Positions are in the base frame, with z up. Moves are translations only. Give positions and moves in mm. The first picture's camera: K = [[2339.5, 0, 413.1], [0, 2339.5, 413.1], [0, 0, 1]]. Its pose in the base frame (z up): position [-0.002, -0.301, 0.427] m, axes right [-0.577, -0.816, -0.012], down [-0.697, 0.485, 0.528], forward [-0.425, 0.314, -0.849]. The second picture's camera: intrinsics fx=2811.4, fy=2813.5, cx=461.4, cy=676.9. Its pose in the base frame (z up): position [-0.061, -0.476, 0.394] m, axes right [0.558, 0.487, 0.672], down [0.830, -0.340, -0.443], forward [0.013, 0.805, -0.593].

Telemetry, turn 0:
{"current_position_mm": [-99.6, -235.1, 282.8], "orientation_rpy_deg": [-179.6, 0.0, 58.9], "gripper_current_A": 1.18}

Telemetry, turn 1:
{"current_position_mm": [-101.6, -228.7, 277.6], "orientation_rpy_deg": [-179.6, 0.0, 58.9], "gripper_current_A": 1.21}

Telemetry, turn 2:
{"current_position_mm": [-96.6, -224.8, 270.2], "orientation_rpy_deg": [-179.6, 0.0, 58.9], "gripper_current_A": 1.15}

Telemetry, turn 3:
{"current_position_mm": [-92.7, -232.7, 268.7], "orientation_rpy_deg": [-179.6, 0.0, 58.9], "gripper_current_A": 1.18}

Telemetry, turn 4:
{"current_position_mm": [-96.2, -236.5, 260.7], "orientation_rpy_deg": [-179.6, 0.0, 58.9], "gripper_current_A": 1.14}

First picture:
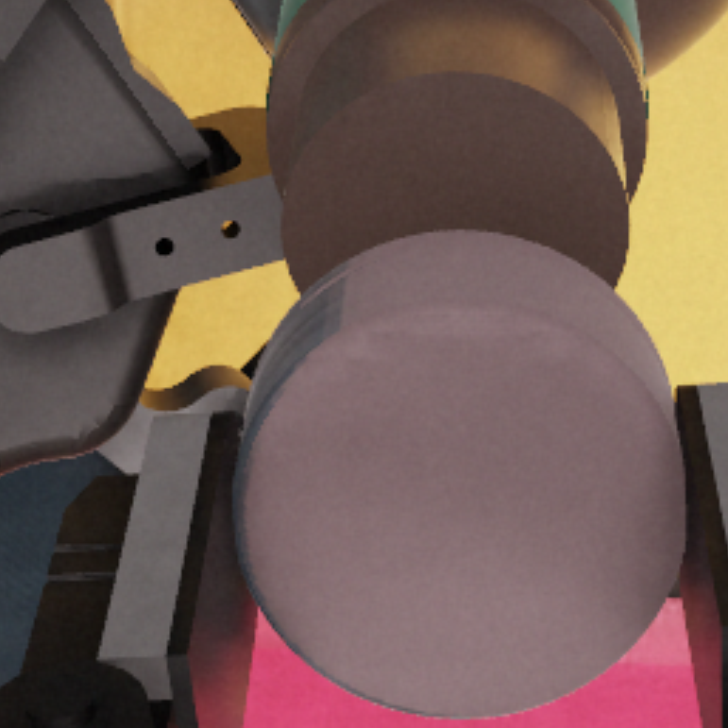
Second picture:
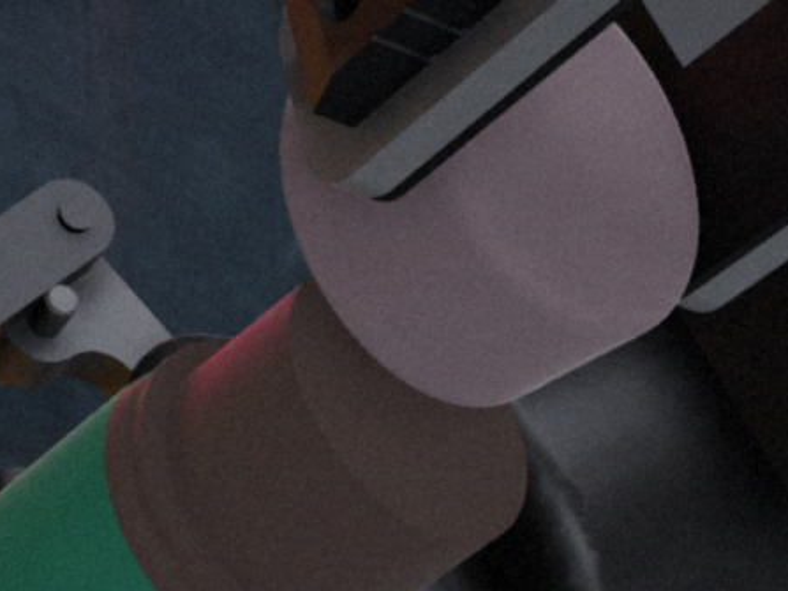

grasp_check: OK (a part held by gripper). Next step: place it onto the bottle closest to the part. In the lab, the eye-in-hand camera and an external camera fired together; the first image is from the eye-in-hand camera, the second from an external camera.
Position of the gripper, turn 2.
[-96.6, -224.8, 270.2]
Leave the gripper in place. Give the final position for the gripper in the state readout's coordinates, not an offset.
[-96.2, -236.5, 260.7]
